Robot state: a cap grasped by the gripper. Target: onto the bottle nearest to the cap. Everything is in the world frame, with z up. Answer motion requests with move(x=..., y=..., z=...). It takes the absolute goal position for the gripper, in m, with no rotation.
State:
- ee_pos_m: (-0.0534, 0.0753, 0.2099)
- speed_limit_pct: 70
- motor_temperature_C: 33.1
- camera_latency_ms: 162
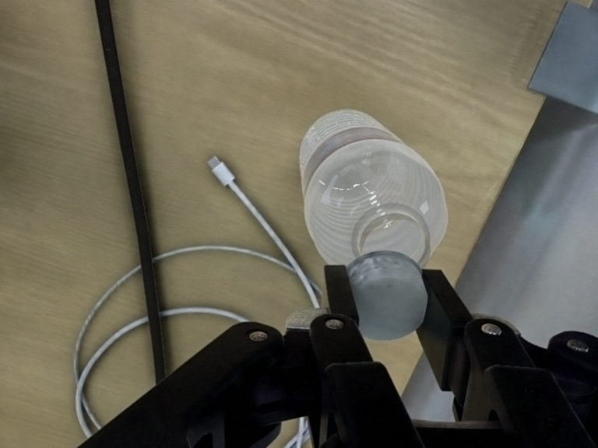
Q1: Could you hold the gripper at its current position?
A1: move(x=-0.0534, y=0.0753, z=0.2099)
